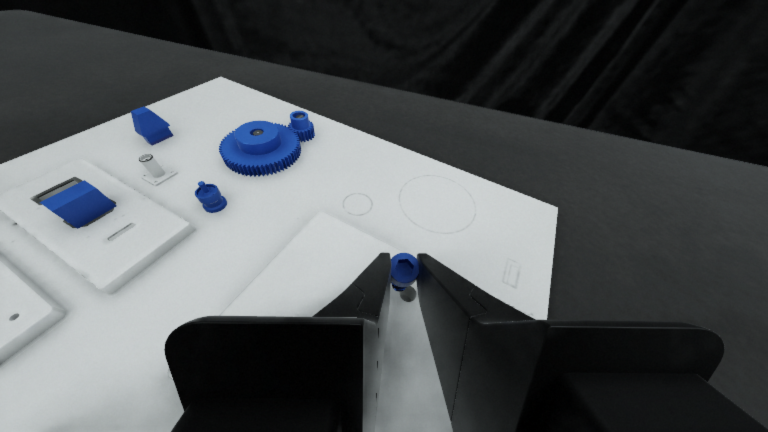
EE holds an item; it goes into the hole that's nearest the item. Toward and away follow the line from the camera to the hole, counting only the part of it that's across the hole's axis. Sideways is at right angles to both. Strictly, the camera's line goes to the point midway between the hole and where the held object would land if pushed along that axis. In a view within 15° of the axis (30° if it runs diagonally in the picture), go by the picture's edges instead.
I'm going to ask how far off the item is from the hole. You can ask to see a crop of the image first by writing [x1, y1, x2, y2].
[350, 210, 450, 310]
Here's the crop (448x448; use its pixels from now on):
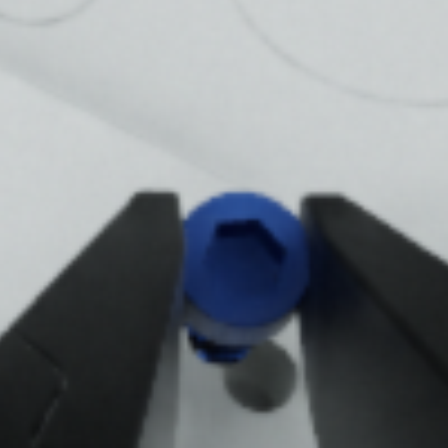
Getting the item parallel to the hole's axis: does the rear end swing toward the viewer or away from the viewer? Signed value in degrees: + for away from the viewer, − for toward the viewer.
11.2
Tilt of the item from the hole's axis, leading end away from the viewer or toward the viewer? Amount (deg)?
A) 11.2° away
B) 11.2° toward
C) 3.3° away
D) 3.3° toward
A
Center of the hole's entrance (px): (259, 373)
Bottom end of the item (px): (220, 328)
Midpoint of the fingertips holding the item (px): (223, 242)
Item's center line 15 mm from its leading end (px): (231, 294)
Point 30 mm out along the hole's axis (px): (306, 258)
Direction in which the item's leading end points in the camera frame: [-0.02, 0.47, 0.88]
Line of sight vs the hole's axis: 23.8°
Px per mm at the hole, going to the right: 8.5
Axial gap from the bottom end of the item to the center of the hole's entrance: 9.1 mm
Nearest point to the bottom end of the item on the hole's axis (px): (272, 343)
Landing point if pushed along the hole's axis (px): (211, 359)
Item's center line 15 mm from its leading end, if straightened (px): (239, 268)
